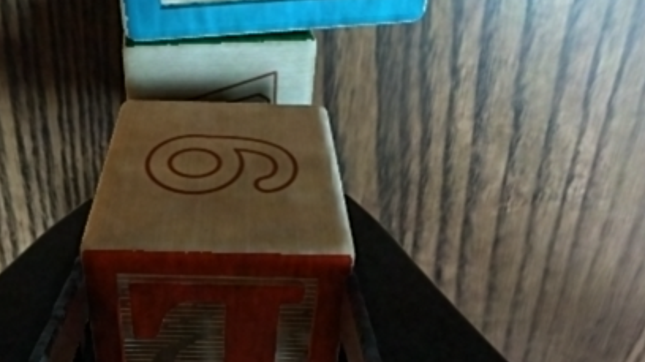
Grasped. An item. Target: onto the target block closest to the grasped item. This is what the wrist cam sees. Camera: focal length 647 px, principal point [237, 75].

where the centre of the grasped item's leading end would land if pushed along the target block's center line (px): [219, 151]
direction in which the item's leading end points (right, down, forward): [0.01, -0.51, 0.86]
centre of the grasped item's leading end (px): [223, 178]
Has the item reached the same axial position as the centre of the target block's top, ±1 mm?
no
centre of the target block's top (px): [221, 124]
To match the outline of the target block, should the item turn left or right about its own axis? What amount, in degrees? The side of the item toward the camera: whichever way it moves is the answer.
left, 1°
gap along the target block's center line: 7.0 mm
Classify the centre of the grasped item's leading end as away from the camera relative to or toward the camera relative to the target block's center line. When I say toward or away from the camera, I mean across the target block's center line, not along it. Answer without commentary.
away
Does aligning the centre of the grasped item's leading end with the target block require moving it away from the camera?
no
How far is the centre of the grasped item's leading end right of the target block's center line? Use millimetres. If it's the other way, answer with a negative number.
-1.0
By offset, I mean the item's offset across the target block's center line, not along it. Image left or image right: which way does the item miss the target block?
Image left
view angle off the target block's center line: 35°
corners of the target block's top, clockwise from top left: [120, 45], [319, 38], [305, 189], [134, 200]
